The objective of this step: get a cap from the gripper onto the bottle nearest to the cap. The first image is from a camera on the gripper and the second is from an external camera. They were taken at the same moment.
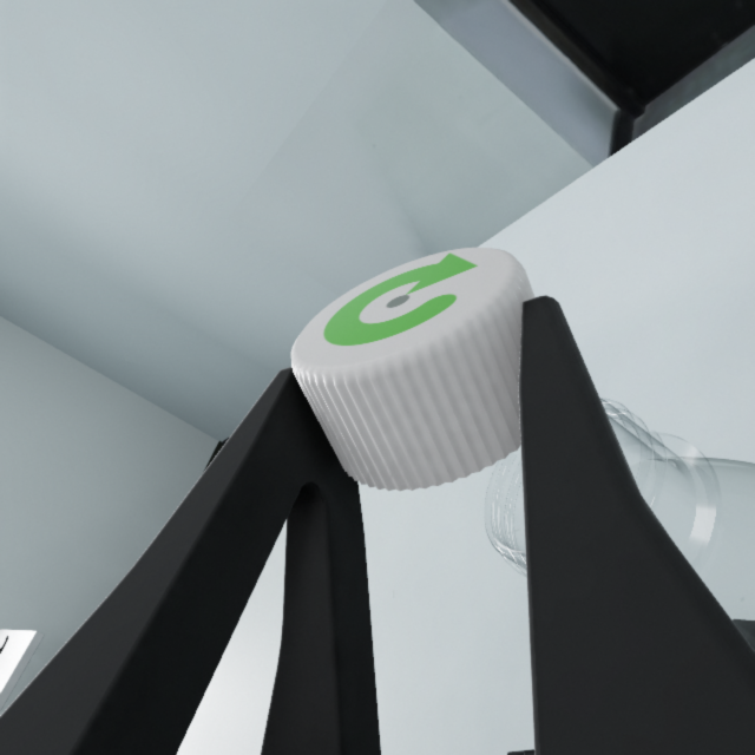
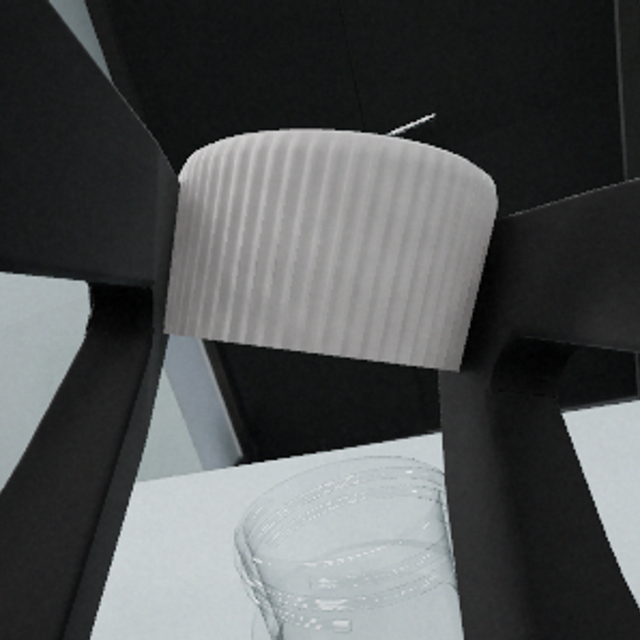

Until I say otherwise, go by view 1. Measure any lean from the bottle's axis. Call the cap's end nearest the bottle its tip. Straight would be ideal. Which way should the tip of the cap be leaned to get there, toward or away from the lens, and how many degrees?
Toward the lens, 8°
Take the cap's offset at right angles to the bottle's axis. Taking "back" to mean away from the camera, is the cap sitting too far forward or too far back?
too far forward
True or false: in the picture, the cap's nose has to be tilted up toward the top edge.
True
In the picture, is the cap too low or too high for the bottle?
It's too low in the picture.
